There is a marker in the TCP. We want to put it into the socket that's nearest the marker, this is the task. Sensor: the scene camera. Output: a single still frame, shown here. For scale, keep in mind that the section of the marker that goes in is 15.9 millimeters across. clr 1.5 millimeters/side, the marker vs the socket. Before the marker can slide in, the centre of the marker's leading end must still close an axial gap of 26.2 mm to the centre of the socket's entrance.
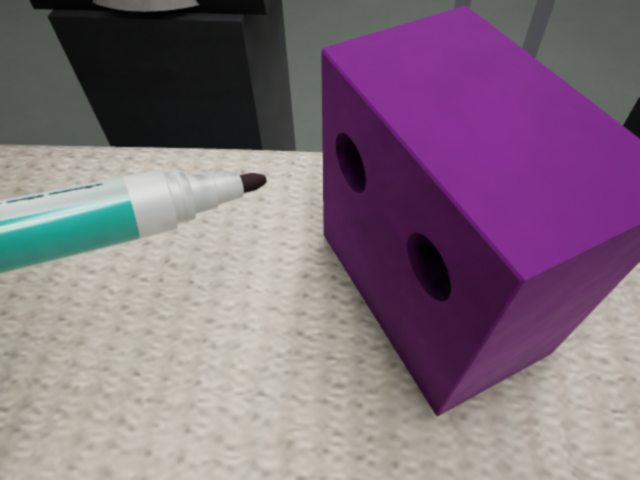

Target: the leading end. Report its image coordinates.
[265, 178]
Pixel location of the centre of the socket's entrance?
[350, 163]
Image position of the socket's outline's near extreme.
[361, 159]
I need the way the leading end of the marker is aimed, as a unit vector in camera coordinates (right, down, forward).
[0.88, -0.25, 0.39]
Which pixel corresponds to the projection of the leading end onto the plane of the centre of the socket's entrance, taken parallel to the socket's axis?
[348, 148]
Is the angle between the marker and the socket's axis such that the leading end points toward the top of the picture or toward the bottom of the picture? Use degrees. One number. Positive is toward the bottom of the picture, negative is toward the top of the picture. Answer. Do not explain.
7
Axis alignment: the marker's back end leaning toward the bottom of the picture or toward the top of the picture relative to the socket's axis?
up
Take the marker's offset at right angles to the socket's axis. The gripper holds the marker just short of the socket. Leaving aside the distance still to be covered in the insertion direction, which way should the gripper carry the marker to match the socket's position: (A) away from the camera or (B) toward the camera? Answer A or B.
A
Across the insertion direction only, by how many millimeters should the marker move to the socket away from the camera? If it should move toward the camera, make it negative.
+3 mm
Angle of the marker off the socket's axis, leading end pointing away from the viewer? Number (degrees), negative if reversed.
8
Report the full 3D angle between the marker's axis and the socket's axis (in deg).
10
